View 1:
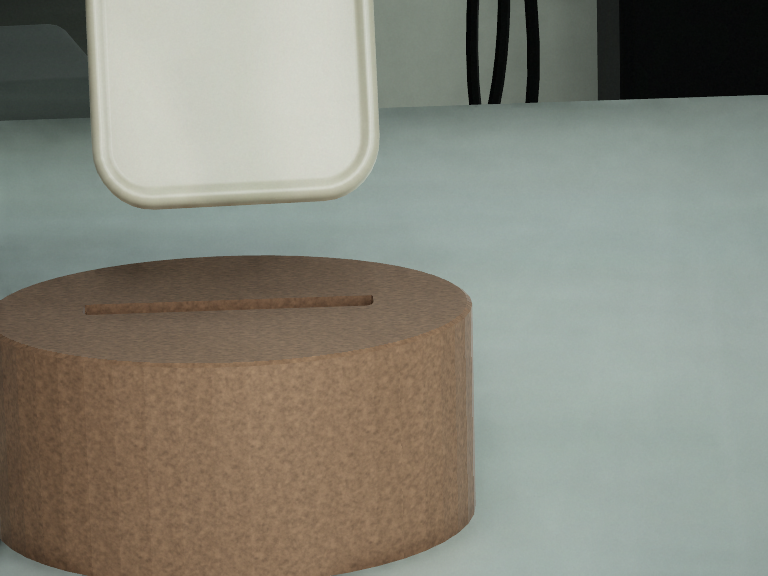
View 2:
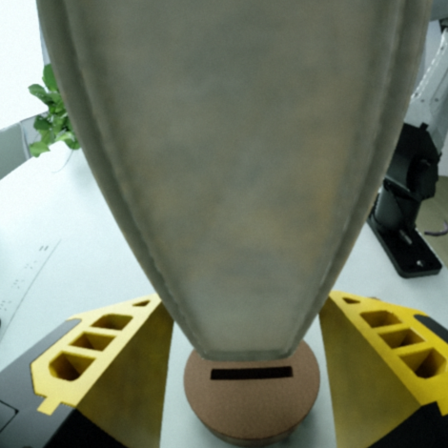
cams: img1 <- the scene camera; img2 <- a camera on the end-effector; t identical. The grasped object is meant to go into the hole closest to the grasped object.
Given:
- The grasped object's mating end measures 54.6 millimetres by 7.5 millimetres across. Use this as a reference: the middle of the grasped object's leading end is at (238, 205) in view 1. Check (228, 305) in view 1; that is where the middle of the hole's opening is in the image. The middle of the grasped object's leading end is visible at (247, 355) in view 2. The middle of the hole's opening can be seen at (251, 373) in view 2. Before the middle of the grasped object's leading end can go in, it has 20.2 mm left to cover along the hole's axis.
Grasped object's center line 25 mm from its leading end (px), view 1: (232, 73)
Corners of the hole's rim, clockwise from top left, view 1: (84, 304), (372, 295), (374, 305), (82, 315)
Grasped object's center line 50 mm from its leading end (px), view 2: (246, 330)
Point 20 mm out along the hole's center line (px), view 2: (251, 361)
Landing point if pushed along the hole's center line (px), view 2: (247, 368)
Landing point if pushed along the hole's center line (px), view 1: (241, 309)

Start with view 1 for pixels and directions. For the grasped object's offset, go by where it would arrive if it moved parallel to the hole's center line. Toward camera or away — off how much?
4 mm toward the camera.

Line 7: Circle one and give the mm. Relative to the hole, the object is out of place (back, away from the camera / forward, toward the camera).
Forward, toward the camera, 4 mm

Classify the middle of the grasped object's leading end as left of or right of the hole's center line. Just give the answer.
Right

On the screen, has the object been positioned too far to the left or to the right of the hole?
It has been positioned too far to the right.

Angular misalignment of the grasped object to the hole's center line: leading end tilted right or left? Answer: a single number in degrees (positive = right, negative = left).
+1

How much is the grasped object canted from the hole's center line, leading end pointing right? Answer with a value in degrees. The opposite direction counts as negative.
+1

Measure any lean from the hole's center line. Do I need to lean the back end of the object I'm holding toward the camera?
Yes.

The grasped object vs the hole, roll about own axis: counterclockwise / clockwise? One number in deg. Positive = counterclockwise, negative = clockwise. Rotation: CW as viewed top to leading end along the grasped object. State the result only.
0

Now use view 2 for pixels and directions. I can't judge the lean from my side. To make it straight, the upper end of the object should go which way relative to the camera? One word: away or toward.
away

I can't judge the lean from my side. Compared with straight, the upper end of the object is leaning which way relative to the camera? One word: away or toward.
toward

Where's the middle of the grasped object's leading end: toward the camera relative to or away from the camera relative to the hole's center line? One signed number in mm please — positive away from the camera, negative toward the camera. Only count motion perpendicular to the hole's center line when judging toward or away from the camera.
+4

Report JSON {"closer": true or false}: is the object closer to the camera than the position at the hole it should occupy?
{"closer": false}
